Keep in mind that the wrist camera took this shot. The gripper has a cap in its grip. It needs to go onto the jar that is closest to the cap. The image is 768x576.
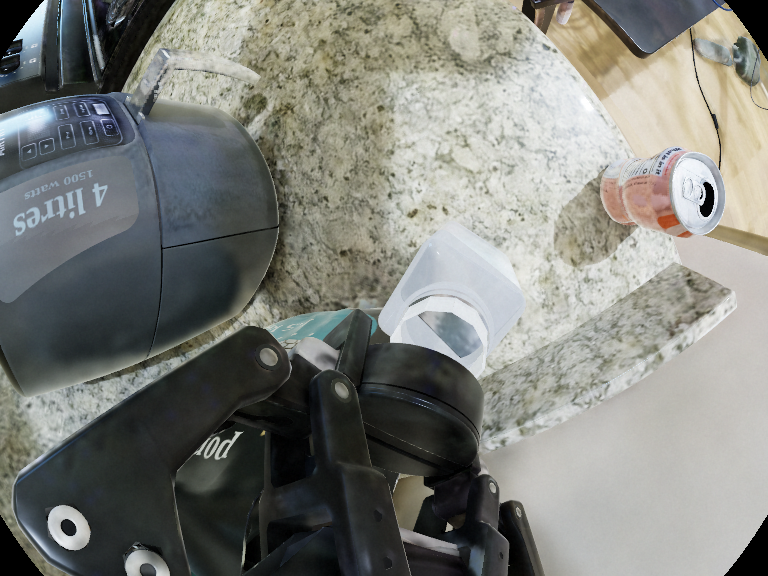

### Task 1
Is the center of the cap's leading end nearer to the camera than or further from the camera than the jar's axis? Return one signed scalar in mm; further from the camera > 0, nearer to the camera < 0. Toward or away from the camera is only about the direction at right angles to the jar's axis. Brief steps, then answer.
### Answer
Leading end at [409, 395], jar at [437, 354]
Gap along the axis ≈ 38.8 mm
Pushed straight on, it lands at [428, 345]
Its miss has a component of 5.4 px nearer to the camera
Scale that way ≈ 1.86 px/mm
Offset = 5.4 / 1.86 = 2.9 mm
=> -2.9

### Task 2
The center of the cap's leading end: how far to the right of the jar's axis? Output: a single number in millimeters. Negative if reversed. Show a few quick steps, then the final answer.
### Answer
Leading end at [409, 395], jar at [437, 354]
Gap along the axis ≈ 38.8 mm
Pushed straight on, it lands at [428, 345]
Its miss has a component of 10.9 px to the left
Scale that way ≈ 2.14 px/mm
Offset = 10.9 / 2.14 = 5.1 mm
=> -5.1

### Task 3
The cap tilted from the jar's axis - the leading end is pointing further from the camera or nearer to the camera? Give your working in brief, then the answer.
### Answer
Leading end at [409, 395]
20 mm back along its center line: [394, 443]
If it were straight, that would be at [394, 432]
The difference has a component of 11.3 px further from the camera
At about 2.1 px/mm, that's 11.3 / 2.1 = 5.4 mm
Its tail end leans asin(5.4 / 20) = 16° that way, so its leading end points nearer to the camera
=> Nearer

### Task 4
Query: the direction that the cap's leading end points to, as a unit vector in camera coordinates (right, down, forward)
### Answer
[0.29, -0.55, 0.79]

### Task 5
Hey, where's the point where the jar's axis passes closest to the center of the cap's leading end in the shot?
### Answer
[420, 405]
